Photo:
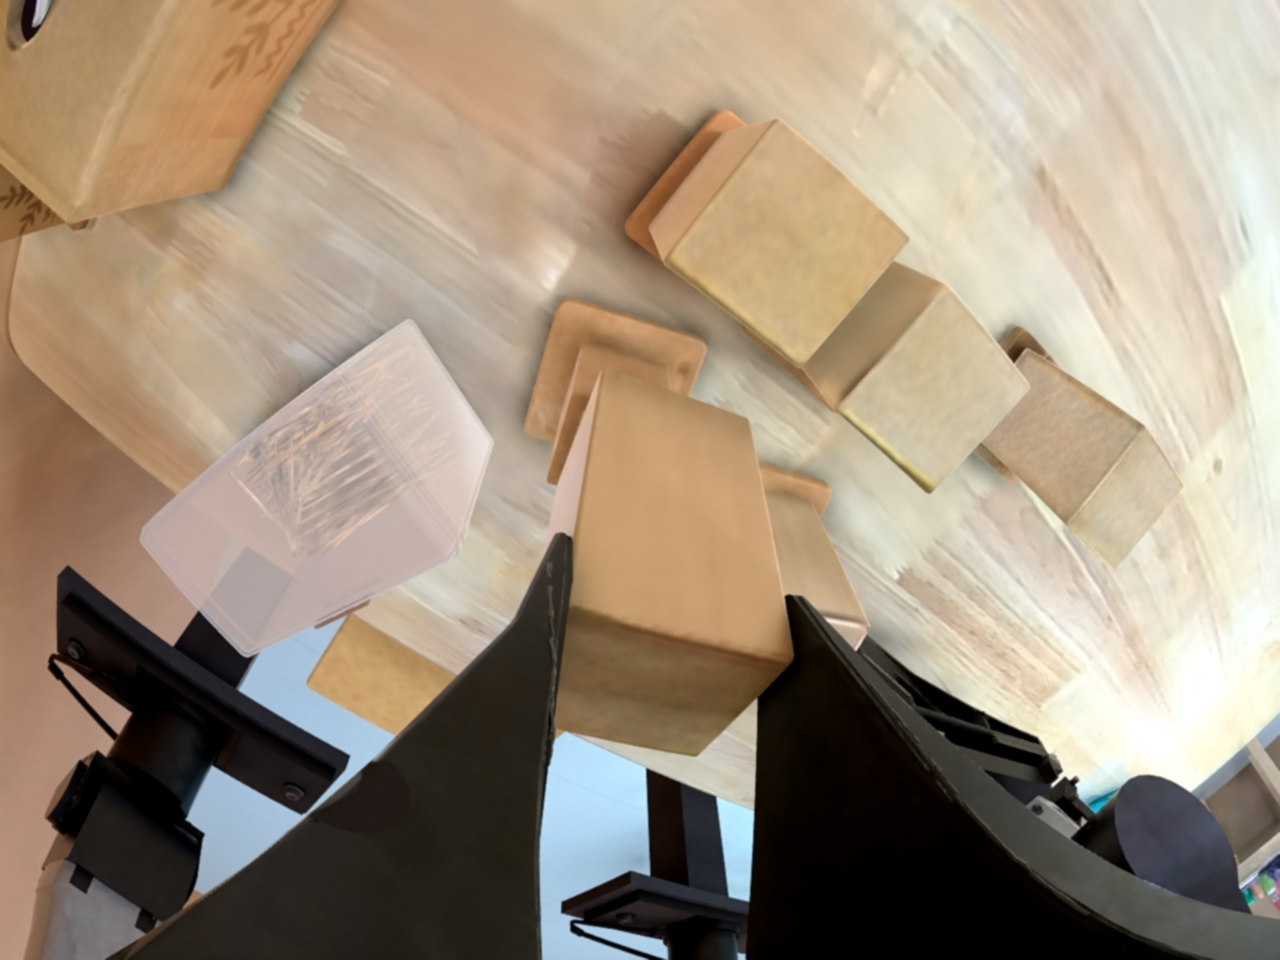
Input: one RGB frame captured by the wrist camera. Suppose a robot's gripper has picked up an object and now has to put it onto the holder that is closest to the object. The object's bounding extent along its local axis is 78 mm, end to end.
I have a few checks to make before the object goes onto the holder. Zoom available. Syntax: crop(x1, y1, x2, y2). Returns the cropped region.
crop(410, 210, 930, 730)
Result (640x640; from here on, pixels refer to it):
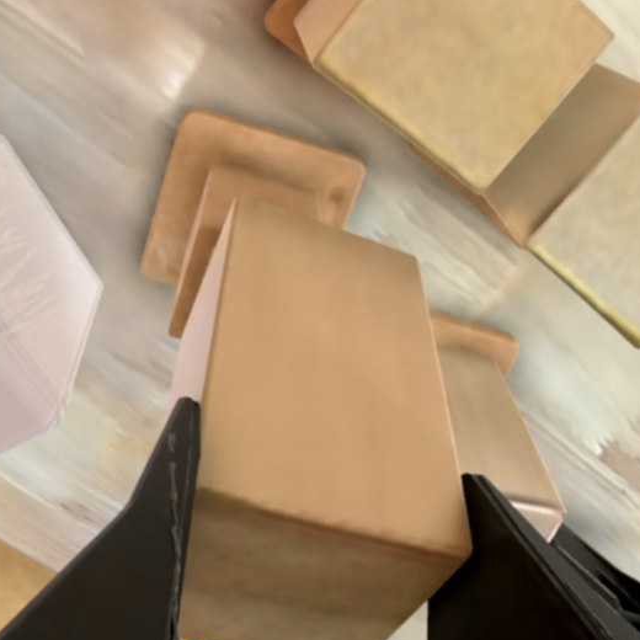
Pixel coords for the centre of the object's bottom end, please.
[294, 300]
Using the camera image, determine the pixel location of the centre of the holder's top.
[246, 300]
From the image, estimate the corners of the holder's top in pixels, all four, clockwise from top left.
[199, 222], [331, 261], [289, 370], [165, 337]
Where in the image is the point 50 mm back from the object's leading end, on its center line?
[290, 465]
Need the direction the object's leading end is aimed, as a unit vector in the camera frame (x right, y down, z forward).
[0.03, -0.62, 0.79]
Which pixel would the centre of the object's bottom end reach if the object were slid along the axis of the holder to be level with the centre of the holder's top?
[293, 287]
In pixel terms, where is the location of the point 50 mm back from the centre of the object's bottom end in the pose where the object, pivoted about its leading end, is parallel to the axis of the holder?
[306, 433]
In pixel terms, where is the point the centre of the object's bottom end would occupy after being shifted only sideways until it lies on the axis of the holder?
[246, 312]
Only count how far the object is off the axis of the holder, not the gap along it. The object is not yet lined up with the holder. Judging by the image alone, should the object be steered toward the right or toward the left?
Toward the left
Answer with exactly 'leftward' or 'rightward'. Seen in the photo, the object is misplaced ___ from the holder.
rightward
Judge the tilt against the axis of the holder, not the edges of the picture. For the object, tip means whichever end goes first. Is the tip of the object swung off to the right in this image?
Yes.
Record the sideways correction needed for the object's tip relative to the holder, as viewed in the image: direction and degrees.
Left, 3°
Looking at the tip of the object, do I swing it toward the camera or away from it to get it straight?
Away
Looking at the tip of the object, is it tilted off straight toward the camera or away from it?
Toward
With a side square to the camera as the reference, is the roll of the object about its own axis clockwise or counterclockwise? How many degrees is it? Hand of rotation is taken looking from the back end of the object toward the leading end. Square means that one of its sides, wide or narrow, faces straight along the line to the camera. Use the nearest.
Clockwise, 20°
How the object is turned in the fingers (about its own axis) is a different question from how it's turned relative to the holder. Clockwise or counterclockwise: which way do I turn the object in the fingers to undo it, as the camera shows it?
counterclockwise
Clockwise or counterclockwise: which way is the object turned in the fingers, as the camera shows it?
clockwise
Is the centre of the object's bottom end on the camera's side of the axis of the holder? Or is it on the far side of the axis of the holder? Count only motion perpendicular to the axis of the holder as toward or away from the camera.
Camera's side
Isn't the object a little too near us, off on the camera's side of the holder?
Yes
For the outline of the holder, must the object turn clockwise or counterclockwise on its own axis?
Counterclockwise
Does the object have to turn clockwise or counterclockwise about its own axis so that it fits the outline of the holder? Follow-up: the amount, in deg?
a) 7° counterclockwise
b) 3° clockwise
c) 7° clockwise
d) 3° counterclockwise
d
